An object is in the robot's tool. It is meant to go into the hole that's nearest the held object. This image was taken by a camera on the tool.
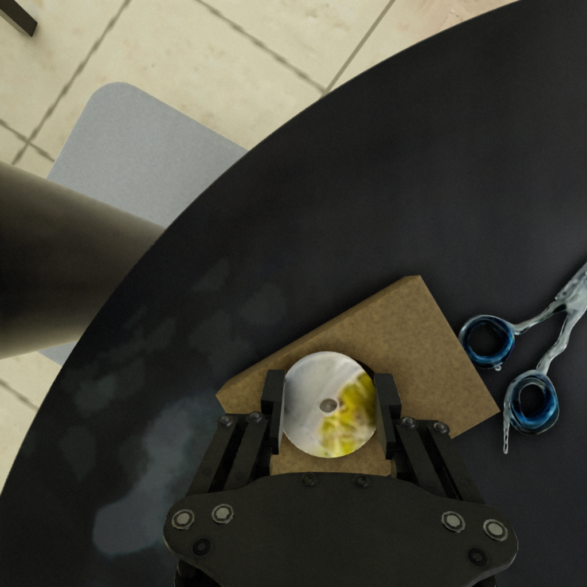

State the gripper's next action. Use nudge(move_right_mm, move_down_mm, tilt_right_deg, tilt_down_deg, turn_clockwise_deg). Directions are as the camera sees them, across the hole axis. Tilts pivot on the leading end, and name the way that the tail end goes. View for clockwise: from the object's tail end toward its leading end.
nudge(5.4, 2.7, 0, 1, 0)

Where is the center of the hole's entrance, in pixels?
[339, 403]

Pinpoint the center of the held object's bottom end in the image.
[326, 397]

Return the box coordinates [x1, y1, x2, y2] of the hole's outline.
[291, 356, 386, 449]

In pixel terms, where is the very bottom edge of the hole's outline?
[338, 450]

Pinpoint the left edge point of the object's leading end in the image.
[280, 397]

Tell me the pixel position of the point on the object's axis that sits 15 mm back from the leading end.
[328, 406]

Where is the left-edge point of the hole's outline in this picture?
[291, 403]

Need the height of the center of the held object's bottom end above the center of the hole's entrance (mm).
1.1 mm

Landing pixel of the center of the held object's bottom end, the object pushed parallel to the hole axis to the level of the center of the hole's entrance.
[326, 397]

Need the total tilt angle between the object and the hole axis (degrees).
1°
